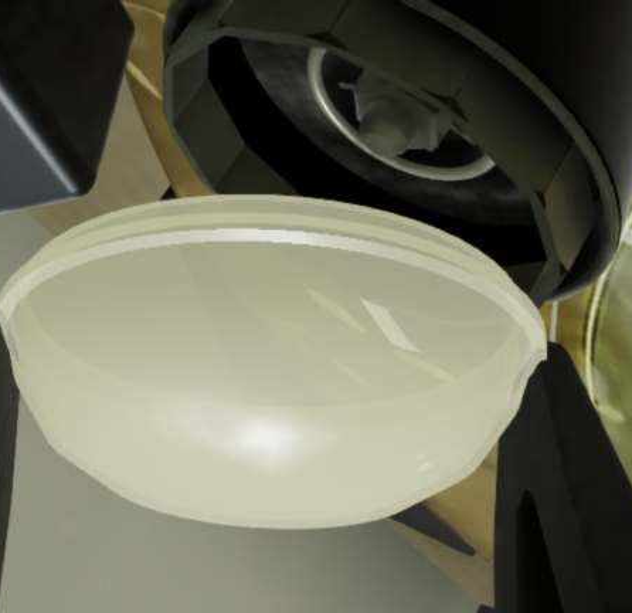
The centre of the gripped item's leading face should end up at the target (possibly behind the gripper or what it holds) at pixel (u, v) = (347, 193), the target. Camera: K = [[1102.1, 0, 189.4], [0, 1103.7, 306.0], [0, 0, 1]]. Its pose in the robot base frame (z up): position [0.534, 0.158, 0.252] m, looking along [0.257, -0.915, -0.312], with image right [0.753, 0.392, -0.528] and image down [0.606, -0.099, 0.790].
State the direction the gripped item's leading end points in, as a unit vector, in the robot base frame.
[-0.38, -0.27, -0.89]

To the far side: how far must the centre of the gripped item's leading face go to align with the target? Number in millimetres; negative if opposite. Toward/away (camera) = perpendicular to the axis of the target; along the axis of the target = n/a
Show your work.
Leading end at (266, 323), target at (347, 193)
Gap along the axis ≈ 18.7 mm
Pushed straight on, it lands at (349, 194)
Its miss has a component of 0.9 px to the near side
Scale that way ≈ 4.08 px/mm
Offset = 0.9 / 4.08 = 0.2 mm
Final answer: +0.2

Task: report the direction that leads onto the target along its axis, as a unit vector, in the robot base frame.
[0.00, 0.00, -1.00]

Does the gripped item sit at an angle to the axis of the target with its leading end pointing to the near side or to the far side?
Far side

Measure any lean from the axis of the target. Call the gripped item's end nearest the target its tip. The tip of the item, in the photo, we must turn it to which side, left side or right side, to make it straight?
right

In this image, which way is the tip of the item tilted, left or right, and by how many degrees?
Left, 26 degrees
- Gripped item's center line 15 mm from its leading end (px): (259, 455)
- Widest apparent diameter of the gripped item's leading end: 506 px
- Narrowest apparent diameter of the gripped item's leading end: 215 px
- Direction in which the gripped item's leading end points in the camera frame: [0.08, -0.90, 0.43]
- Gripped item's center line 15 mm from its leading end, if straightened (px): (194, 437)
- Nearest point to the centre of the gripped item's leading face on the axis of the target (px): (264, 323)
